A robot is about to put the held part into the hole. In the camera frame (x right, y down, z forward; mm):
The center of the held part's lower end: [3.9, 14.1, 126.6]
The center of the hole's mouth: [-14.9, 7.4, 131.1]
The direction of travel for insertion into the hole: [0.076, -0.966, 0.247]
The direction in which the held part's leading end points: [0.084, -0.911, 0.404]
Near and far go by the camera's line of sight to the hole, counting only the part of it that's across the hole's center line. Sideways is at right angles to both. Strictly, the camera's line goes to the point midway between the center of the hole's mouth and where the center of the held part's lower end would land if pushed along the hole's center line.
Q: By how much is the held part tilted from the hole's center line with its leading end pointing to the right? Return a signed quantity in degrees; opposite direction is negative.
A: 1
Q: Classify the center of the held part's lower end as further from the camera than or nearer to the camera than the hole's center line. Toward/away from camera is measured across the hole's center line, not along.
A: Nearer
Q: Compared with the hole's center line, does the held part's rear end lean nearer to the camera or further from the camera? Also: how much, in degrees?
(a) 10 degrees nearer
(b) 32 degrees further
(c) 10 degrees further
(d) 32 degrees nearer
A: a
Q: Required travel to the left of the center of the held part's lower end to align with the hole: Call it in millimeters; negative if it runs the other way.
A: 19
